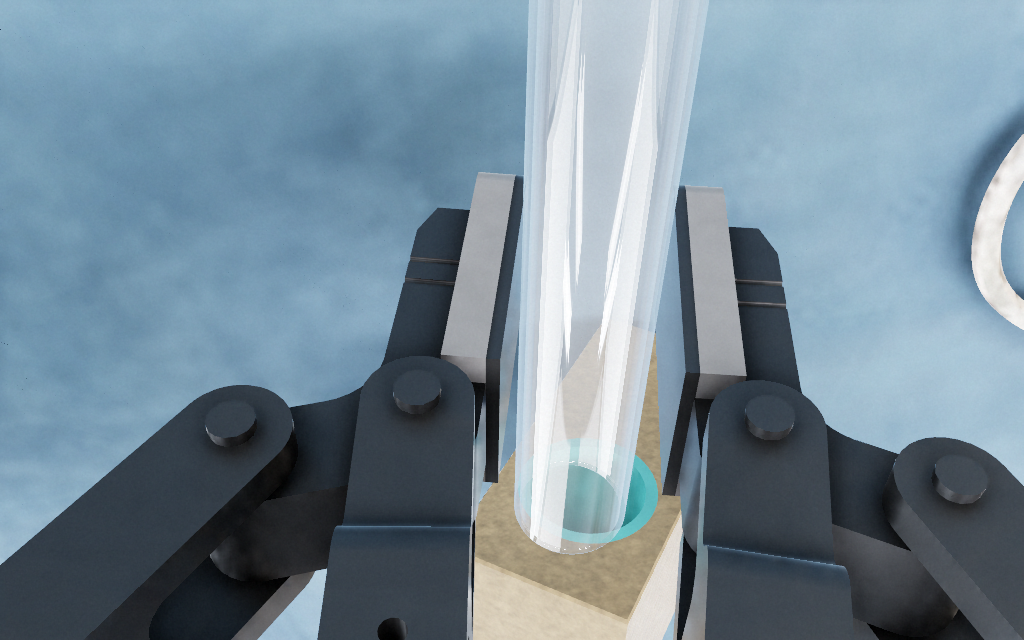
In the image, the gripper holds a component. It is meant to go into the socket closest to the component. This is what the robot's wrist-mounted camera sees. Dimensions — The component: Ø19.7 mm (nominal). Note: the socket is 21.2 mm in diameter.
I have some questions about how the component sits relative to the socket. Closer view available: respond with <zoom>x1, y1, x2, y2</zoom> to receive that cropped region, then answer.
<zoom>180, 10, 810, 640</zoom>
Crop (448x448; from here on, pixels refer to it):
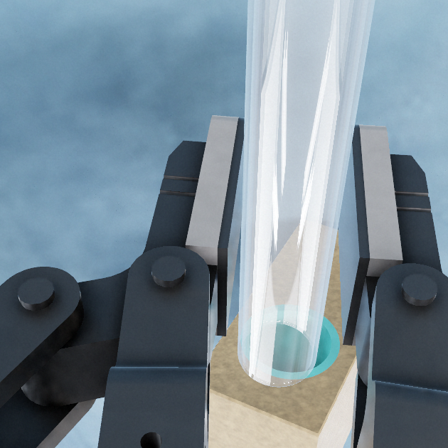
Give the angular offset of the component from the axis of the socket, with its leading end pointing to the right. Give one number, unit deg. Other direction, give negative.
-1
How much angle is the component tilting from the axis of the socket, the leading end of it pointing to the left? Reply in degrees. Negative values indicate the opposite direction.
1
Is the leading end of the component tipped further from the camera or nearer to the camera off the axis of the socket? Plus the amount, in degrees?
further, 7 deg
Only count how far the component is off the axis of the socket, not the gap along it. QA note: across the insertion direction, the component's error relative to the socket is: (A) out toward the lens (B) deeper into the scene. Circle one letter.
A
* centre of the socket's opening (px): (290, 340)
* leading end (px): (277, 353)
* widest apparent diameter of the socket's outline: 83 px
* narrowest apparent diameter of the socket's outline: 61 px
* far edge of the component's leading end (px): (280, 321)
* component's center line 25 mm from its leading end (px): (283, 291)
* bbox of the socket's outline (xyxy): [249, 310, 331, 372]
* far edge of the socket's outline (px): (292, 310)
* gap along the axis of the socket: 0.0016 m
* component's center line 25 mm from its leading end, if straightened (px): (282, 280)
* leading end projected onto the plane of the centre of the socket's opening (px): (276, 357)
